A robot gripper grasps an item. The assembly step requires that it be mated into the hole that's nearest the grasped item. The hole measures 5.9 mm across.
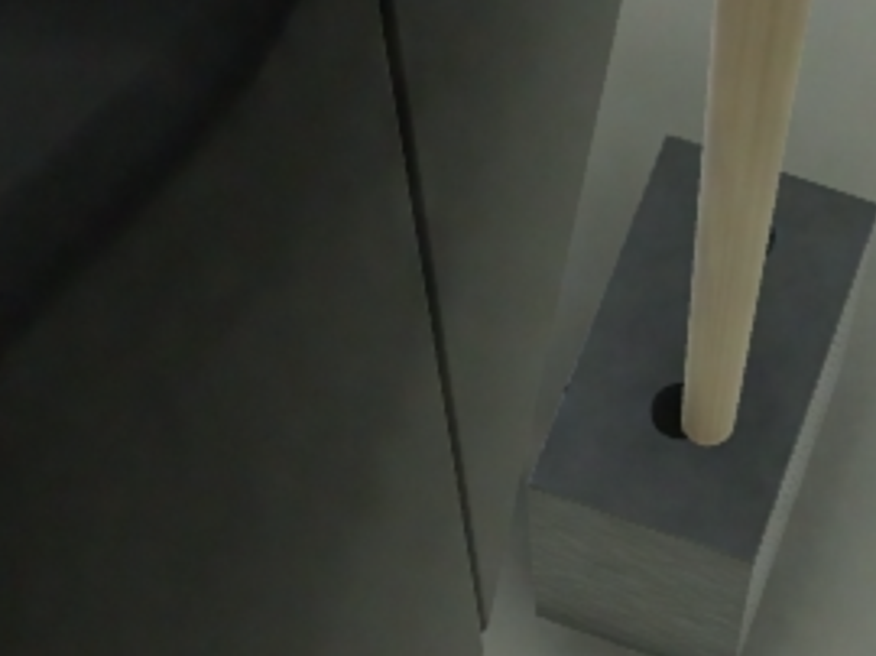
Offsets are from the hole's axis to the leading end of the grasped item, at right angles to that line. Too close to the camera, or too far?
Too close.
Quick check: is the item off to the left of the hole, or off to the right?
It's off to the right.
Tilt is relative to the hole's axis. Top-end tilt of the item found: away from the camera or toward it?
The top end is tilted 6° toward the camera.
